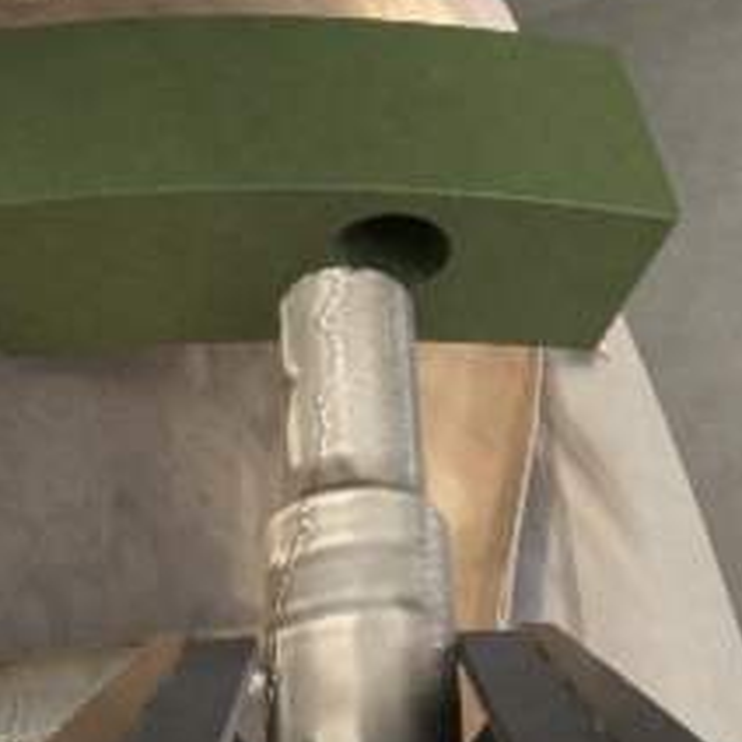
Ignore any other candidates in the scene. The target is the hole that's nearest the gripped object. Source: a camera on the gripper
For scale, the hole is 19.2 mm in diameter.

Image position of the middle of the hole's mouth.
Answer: (388, 254)
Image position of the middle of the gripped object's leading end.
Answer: (345, 305)
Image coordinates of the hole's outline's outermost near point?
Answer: (383, 213)
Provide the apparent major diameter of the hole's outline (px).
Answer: 127 px
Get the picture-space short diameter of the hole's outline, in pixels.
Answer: 76 px
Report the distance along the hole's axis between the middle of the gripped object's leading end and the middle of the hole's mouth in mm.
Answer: 17.3 mm
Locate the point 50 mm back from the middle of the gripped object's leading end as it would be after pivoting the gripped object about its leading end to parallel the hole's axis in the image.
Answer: (388, 641)
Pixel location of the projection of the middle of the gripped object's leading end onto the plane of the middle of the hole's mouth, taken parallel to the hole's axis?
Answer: (333, 216)
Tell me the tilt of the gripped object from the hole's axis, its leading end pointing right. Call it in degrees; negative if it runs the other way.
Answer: 4
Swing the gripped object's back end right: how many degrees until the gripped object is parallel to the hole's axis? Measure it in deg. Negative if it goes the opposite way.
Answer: 4
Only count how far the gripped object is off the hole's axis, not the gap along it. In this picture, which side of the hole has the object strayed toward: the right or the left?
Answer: It has strayed toward the left.
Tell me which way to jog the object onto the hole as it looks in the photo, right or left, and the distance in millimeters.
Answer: Right, 7.1 millimeters
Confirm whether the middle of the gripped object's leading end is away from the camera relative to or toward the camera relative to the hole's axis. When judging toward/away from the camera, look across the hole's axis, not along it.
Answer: Toward
